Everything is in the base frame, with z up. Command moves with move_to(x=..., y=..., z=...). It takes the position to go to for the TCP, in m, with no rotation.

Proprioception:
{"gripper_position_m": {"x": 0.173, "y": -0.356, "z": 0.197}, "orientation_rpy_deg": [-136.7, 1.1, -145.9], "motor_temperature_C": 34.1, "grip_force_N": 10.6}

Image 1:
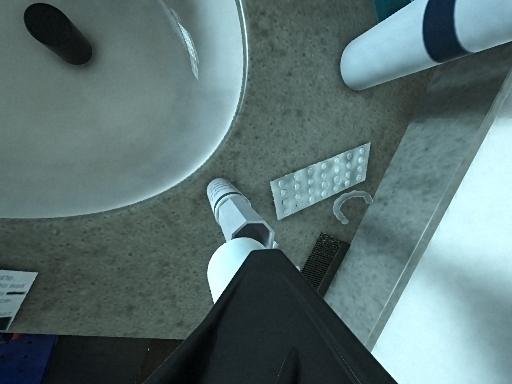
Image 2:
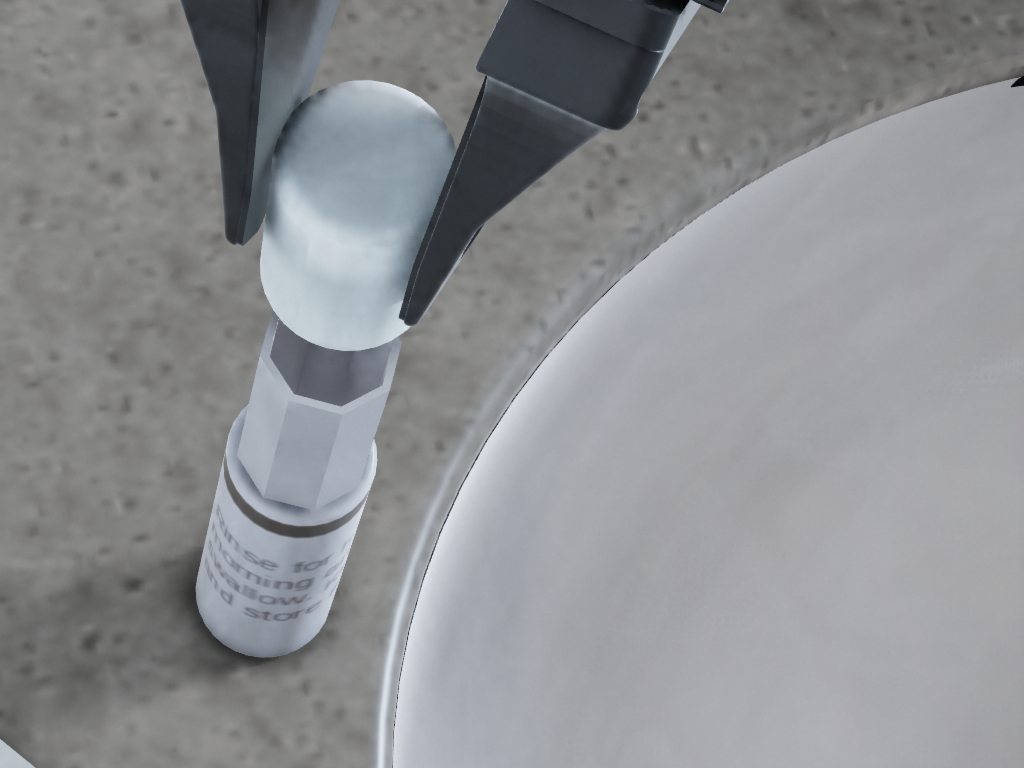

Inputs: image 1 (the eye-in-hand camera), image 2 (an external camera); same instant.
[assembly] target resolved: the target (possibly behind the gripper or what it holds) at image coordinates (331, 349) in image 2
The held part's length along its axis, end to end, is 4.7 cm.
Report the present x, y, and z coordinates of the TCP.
{"x": 0.173, "y": -0.356, "z": 0.197}
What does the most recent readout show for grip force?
10.6 N
